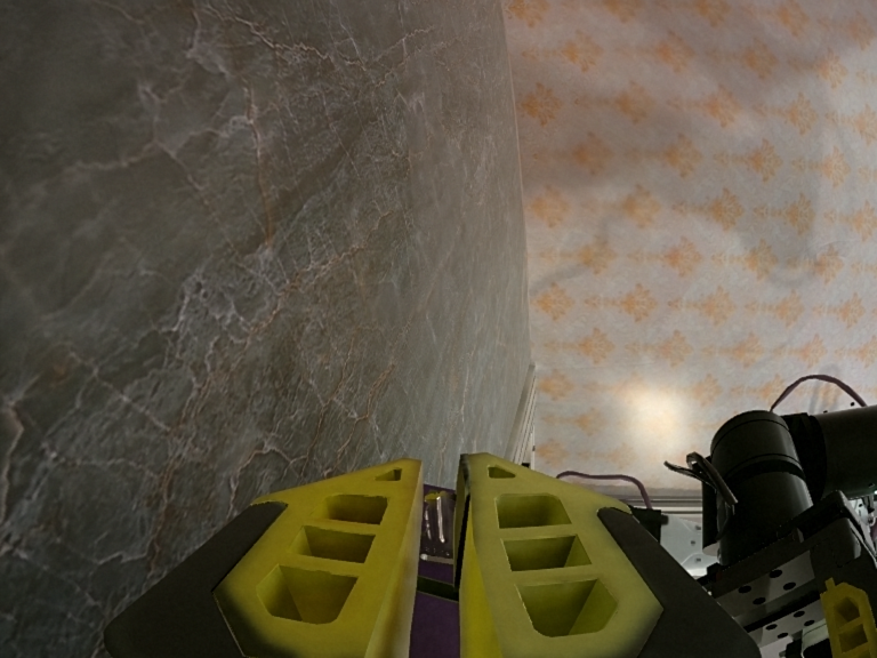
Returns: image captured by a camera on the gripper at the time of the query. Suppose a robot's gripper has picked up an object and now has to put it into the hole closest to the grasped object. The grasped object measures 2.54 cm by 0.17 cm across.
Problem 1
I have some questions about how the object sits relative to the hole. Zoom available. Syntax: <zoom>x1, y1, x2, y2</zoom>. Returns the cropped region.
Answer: <zoom>330, 360, 620, 650</zoom>
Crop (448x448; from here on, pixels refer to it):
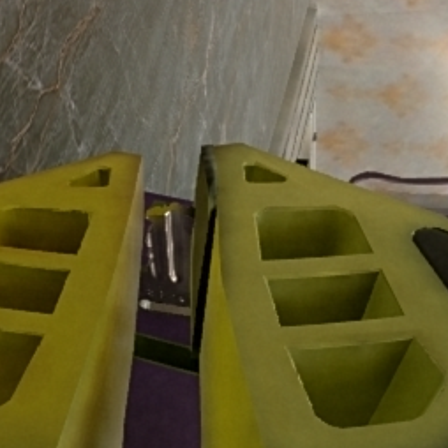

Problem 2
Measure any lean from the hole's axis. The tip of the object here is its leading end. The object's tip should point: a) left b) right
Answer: b

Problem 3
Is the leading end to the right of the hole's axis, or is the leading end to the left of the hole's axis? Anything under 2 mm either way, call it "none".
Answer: right

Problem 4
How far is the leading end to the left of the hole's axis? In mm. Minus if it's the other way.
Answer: -7

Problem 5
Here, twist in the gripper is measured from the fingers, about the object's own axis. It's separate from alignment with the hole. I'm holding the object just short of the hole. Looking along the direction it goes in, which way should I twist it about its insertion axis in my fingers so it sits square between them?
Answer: Counterclockwise

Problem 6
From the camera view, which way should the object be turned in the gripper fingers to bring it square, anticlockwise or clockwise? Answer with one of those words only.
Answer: anticlockwise

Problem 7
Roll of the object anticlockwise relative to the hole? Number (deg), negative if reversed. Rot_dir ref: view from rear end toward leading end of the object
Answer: 11

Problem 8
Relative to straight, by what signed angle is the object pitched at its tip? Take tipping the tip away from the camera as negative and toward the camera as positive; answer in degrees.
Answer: -19°

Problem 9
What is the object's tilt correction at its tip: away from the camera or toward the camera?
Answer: The tip needs 19° toward the camera.
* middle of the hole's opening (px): (152, 349)
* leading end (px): (176, 313)
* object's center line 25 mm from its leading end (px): (175, 271)
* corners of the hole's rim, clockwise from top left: (97, 322), (220, 356), (212, 376), (86, 341)
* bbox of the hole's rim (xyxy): [86, 322, 220, 376]
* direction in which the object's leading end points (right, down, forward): [0.02, 0.72, 0.69]
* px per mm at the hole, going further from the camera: 3.8
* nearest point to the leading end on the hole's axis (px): (143, 318)
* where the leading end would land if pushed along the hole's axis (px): (183, 344)
